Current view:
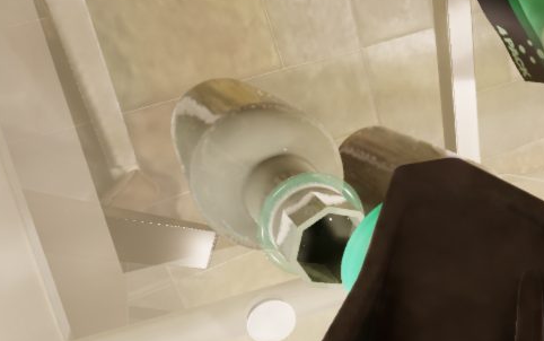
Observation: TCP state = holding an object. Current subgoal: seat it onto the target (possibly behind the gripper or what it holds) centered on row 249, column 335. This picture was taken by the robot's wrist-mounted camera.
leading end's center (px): (399, 250)
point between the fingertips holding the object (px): (448, 213)
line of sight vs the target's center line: 27 degrees
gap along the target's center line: 20.7 mm
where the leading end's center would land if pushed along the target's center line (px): (361, 218)

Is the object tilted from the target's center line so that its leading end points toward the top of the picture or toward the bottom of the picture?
up

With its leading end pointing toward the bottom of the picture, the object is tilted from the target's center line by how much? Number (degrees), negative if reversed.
-12

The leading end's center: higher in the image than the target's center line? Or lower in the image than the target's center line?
higher

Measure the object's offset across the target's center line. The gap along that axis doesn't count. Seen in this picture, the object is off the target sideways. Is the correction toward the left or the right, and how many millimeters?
Toward the left, 6.5 mm

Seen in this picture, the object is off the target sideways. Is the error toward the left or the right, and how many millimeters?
Toward the right, 6.5 mm

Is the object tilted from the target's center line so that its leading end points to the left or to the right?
left

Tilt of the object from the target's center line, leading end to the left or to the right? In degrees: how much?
left, 10 degrees
